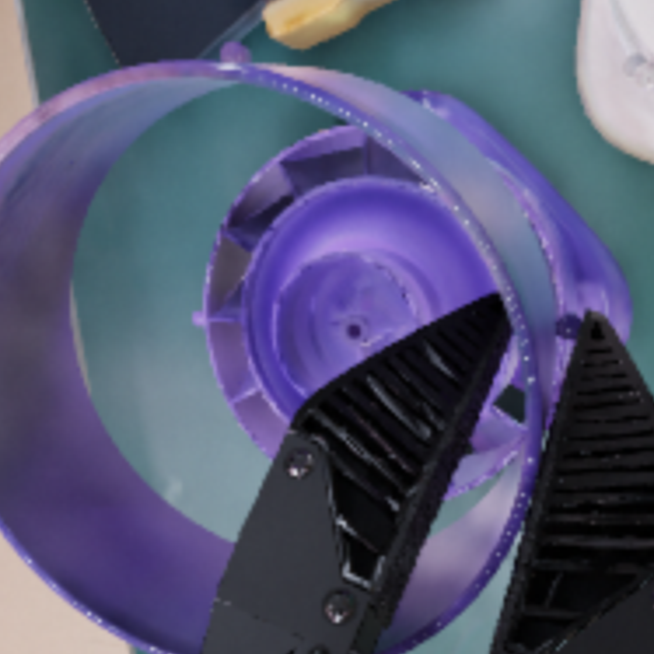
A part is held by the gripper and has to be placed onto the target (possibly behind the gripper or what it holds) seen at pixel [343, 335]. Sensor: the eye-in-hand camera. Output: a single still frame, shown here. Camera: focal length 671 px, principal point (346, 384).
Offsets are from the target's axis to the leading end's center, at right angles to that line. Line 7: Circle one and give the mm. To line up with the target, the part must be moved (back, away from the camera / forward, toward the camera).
Back, away from the camera, 3.5 mm

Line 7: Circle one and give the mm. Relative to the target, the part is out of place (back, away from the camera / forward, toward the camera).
Forward, toward the camera, 3.5 mm

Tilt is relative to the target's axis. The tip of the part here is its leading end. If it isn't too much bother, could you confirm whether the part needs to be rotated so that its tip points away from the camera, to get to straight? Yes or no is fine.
No

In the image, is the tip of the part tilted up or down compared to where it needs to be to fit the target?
up

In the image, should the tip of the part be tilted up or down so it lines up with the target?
down

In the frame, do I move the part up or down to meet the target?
down
